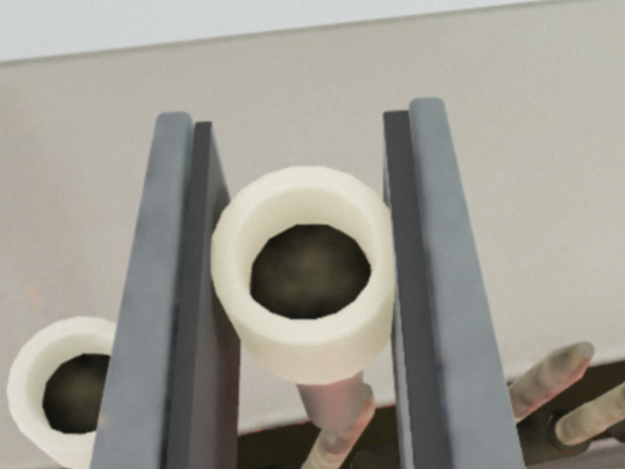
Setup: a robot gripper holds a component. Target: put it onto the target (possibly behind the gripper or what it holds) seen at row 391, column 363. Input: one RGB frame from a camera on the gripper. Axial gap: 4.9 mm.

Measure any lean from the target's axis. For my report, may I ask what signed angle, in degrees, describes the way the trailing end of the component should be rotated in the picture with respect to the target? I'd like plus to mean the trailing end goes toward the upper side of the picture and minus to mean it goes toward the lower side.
+1.8°
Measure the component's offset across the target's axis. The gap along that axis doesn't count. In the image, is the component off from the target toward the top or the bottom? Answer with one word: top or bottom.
bottom
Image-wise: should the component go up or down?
Up
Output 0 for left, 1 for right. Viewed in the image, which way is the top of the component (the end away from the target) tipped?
0
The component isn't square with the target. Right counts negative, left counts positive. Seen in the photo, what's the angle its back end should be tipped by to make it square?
-7.9°
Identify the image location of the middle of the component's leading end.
(333, 401)
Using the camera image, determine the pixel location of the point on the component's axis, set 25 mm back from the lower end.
(328, 374)
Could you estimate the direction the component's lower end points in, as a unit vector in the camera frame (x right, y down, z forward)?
[0.04, 0.36, 0.93]
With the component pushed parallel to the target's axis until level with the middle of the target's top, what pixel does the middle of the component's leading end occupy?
(331, 406)
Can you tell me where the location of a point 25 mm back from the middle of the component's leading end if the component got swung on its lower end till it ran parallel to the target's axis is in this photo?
(348, 370)
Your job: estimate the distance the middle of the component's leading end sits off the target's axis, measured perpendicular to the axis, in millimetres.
7.6
